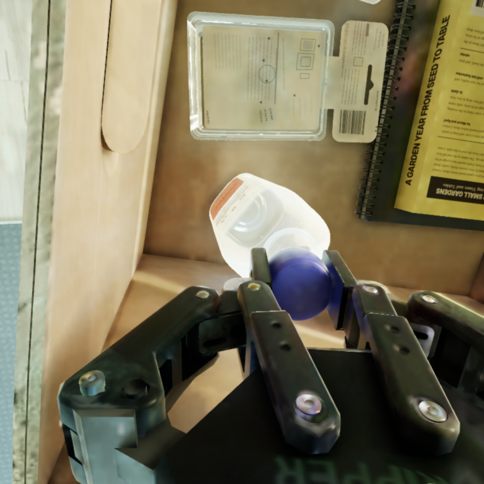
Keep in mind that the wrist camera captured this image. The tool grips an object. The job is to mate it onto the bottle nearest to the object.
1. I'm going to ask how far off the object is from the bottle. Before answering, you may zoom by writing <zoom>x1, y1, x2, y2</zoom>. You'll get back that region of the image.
<zoom>240, 240, 350, 350</zoom>
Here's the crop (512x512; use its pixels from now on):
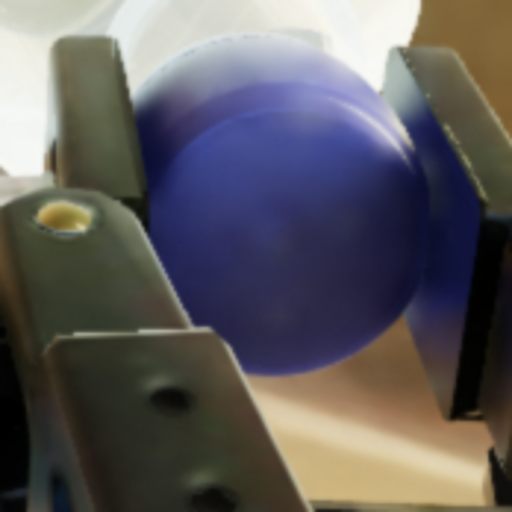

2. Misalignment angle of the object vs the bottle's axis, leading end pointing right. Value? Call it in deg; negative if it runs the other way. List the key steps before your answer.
Leading end at (245, 165)
20 mm back along its center line: (277, 232)
If it were straight, that would be at (308, 240)
The difference has a component of 31.0 px left
At about 10.44 px/mm, that's 31.0 / 10.44 = 3.0 mm
Its tail end leans asin(3.0 / 20) = 9° that way, so its leading end points right
=> +9

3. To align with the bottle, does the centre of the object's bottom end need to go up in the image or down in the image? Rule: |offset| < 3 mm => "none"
none

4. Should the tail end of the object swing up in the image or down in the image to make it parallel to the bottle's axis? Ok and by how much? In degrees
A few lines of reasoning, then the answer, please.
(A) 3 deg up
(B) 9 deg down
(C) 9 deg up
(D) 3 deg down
Leading end at (245, 165)
20 mm back along its center line: (277, 232)
If it were straight, that would be at (308, 240)
The difference has a component of 8.9 px up in the image
At about 10.06 px/mm, that's 8.9 / 10.06 = 0.9 mm
Its tail end leans asin(0.9 / 20) = 3° that way, so its leading end points down in the image
=> D

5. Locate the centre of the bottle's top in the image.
(280, 128)

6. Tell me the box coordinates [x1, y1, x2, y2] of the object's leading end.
[105, 28, 385, 296]

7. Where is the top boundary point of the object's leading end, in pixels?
(250, 28)

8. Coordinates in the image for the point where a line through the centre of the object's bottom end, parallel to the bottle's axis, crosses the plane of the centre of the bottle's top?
(225, 140)
